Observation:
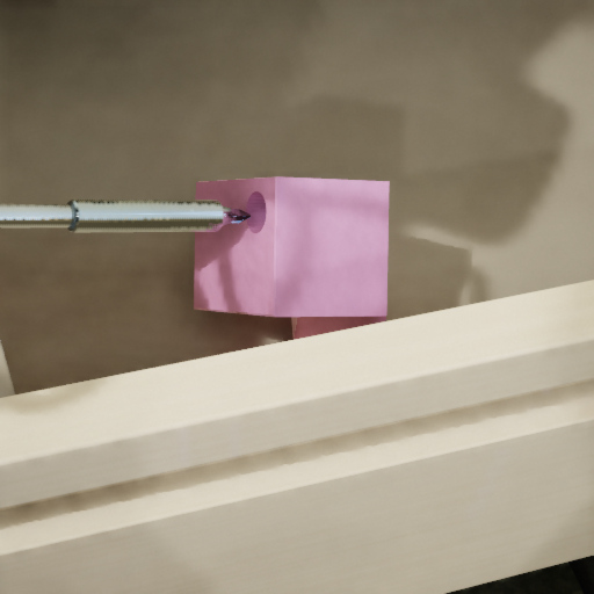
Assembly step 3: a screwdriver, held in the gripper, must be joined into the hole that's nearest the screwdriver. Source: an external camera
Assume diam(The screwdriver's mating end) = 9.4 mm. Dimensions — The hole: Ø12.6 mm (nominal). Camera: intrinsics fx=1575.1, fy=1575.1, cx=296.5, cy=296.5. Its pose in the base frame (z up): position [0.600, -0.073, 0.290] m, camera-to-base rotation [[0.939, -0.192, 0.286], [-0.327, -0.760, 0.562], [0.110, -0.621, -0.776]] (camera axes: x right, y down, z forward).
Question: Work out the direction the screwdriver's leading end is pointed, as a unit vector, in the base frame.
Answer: [0.96, 0.03, -0.28]
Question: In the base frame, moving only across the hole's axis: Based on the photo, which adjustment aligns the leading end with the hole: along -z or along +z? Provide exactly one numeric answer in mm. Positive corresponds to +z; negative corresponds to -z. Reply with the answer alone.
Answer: 2.6
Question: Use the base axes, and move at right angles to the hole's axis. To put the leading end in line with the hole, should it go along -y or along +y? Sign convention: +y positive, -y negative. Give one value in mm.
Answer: -1.2
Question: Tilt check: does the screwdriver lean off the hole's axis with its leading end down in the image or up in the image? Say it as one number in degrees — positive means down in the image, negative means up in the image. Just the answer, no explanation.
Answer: -1.4
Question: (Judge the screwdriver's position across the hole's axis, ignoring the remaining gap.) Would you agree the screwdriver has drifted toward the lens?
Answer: No
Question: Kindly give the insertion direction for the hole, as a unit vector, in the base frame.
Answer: [0.96, 0.00, -0.29]
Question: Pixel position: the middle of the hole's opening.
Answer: [256, 212]
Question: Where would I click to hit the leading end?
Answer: [249, 215]
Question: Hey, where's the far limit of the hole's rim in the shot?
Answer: [246, 212]
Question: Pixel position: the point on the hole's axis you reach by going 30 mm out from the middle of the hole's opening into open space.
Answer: [165, 209]
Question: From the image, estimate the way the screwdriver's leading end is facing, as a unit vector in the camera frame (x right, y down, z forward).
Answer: [0.86, -0.03, 0.51]
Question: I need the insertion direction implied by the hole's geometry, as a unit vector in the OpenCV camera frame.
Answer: [0.87, 0.00, 0.50]
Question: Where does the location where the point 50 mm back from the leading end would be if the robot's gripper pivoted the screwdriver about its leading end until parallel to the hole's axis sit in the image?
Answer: [95, 211]
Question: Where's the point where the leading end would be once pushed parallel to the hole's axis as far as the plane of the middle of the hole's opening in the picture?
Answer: [251, 215]
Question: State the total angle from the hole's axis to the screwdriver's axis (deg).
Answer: 1.6°
